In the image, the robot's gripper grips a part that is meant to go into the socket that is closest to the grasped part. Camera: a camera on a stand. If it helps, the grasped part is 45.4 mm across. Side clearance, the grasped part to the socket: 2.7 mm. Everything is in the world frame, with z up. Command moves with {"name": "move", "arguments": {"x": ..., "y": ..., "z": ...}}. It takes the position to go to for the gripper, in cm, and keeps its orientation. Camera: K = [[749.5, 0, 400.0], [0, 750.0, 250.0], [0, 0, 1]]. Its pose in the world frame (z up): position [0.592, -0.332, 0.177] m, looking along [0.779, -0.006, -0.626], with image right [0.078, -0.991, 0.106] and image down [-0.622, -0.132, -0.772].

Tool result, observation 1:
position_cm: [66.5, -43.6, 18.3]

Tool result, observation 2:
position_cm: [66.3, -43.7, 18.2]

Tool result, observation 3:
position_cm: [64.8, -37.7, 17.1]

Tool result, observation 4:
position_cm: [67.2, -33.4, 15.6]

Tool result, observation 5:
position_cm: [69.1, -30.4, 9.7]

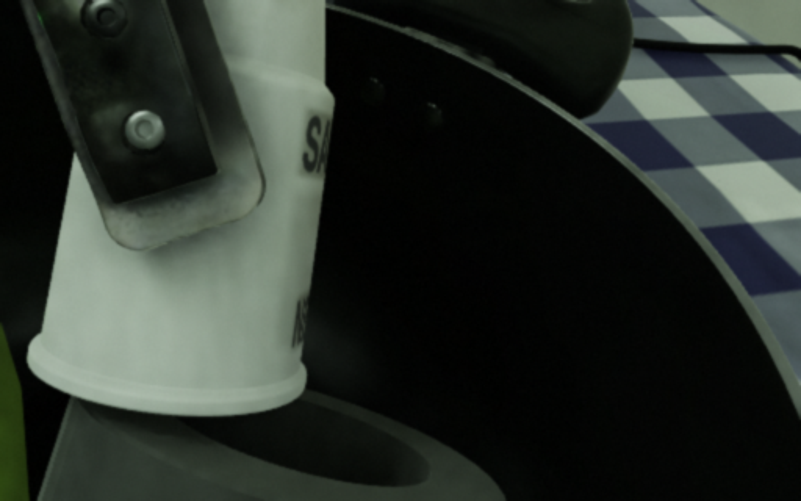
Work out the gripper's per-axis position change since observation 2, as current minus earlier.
[2.8, 13.3, -8.5]
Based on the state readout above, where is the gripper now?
[69.1, -30.4, 9.7]
